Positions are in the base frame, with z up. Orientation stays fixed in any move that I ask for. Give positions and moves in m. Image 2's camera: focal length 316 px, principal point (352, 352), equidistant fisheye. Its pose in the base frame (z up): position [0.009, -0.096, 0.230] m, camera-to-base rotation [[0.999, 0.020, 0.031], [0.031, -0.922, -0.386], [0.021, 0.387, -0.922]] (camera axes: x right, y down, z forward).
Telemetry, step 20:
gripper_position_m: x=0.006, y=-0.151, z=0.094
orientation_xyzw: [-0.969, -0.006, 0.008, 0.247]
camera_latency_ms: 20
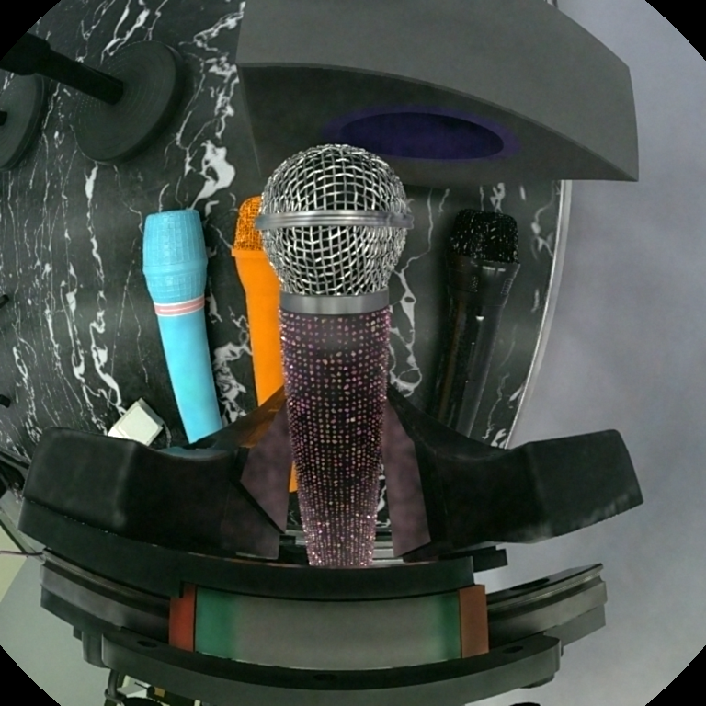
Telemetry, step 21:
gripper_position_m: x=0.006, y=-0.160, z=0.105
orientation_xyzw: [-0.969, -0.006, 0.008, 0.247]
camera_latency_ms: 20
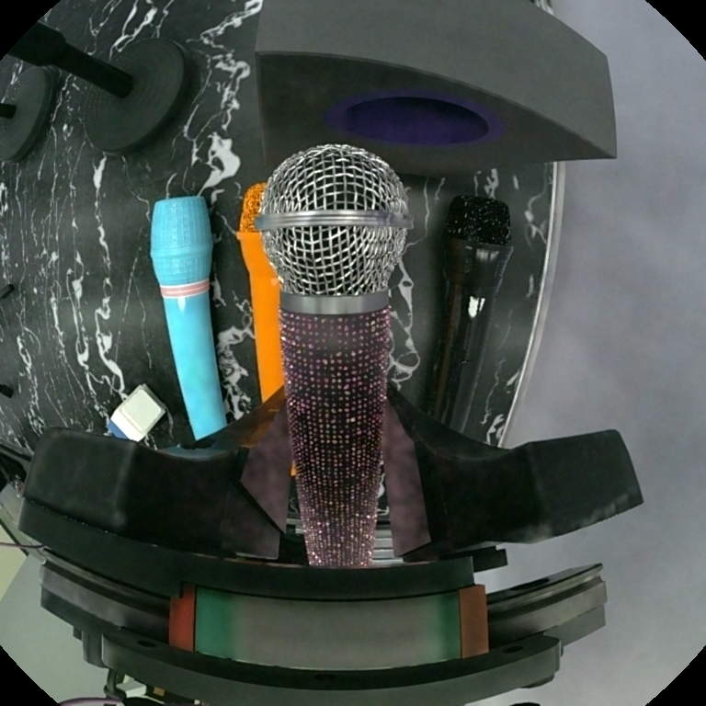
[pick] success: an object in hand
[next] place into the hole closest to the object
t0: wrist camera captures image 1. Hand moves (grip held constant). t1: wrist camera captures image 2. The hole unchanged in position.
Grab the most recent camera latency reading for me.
20 ms
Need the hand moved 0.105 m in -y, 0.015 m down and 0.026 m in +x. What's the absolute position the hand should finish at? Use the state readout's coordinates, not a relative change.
x=0.032, y=-0.265, z=0.090
